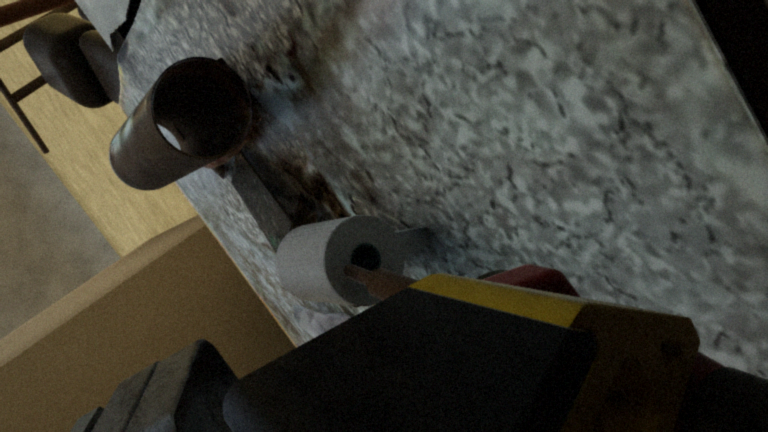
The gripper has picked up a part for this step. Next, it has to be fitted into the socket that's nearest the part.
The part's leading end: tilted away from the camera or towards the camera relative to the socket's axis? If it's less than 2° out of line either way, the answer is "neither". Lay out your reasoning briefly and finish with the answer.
Leading end at (343, 268)
50 mm back along its center line: (406, 293)
If it were straight, that would be at (414, 267)
The difference has a component of 8.0 px towards the camera
At about 2.92 px/mm, that's 8.0 / 2.92 = 2.7 mm
Its tail end leans asin(2.7 / 50) = 3° that way, so its leading end points away from the camera
=> away

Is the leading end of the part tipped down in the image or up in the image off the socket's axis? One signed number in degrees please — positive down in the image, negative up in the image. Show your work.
Leading end at (343, 268)
50 mm back along its center line: (406, 293)
If it were straight, that would be at (414, 267)
The difference has a component of 25.8 px down in the image
At about 3.42 px/mm, that's 25.8 / 3.42 = 7.5 mm
Its tail end leans asin(7.5 / 50) = 9° that way, so its leading end points up in the image
=> -9

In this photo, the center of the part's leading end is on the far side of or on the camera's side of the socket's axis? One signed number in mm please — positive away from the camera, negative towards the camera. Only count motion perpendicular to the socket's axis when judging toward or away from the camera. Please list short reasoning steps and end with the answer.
Leading end at (343, 268), socket at (365, 260)
Gap along the axis ≈ 0.7 mm
Pushed straight in, it lands at (342, 268)
Its miss has a component of 23.9 px towards the camera
Scale that way ≈ 2.44 px/mm
Offset = 23.9 / 2.44 = 9.8 mm
=> -9.8
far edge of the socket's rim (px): (379, 259)
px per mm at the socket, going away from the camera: 2.4
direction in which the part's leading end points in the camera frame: [-0.43, -0.07, 0.90]
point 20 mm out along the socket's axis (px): (392, 259)
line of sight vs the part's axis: 23°
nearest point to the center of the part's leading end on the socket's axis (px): (366, 260)
